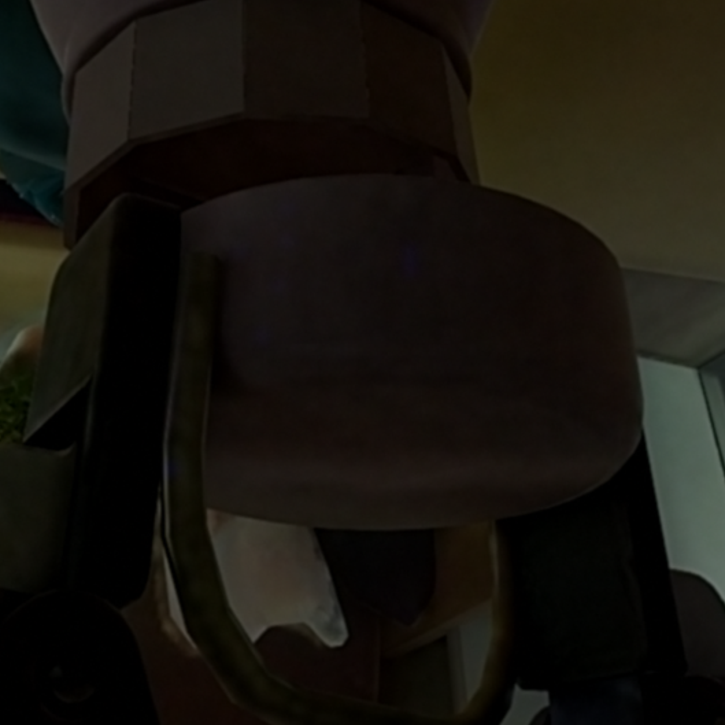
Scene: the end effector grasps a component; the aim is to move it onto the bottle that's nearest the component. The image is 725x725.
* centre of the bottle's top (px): (272, 227)
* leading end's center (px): (371, 298)
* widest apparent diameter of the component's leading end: 502 px
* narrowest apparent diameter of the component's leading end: 216 px
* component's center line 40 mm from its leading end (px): (373, 681)
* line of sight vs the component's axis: 65°
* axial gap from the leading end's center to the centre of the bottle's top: 10.6 mm
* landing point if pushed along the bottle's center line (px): (364, 220)
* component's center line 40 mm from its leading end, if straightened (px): (402, 680)

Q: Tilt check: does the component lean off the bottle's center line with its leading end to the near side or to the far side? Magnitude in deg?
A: 0°

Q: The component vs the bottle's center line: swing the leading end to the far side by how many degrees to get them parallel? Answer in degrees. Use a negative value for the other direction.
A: 0

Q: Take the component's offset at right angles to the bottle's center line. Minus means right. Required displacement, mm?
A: 11.6 mm

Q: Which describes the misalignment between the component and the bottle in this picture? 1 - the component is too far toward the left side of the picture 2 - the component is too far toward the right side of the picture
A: 2

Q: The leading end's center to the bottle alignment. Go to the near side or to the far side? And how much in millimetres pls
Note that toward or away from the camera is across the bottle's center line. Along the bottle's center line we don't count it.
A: far side, 0.5 mm

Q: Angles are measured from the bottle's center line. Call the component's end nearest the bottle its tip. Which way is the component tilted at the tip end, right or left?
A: Right
